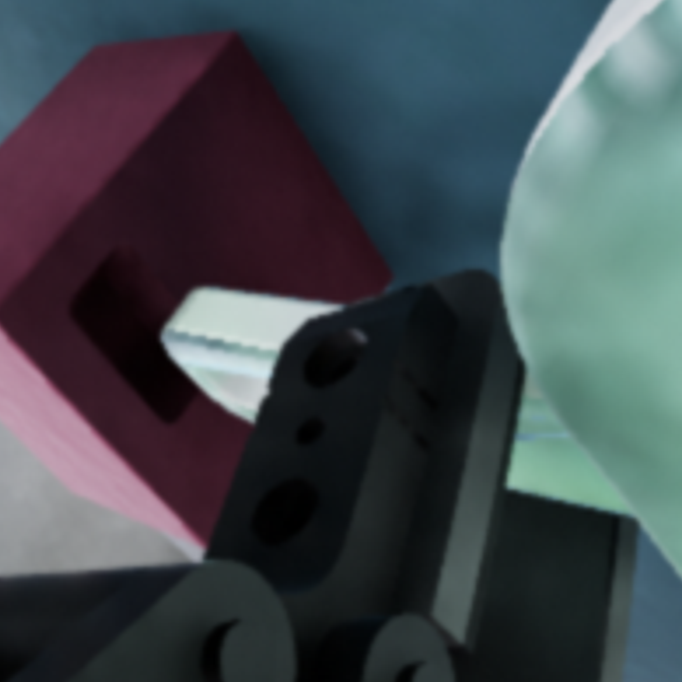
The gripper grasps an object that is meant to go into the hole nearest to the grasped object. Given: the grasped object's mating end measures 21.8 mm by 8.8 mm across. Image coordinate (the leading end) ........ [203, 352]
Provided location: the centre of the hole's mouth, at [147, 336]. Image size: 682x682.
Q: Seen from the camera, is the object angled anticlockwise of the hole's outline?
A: Yes
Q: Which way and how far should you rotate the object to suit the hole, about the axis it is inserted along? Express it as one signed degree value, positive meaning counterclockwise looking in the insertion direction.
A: -3.3°
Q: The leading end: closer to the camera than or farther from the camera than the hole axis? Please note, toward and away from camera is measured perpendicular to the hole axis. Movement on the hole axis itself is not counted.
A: Farther
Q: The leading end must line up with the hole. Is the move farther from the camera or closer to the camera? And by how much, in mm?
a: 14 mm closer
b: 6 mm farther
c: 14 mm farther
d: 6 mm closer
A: d
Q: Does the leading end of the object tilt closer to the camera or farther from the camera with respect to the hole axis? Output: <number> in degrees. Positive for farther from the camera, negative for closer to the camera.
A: 6.1
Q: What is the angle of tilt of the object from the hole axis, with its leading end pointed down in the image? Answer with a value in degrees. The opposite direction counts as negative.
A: 0.2
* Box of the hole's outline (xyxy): [63, 235, 222, 430]
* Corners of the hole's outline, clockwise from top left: [123, 235], [222, 360], [170, 430], [63, 308]
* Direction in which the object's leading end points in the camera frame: [-0.59, 0.03, 0.81]
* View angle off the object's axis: 35.0°
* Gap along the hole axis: 5 mm
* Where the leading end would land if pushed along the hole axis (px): [180, 347]
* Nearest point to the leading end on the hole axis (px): [170, 341]
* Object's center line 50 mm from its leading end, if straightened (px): [494, 412]
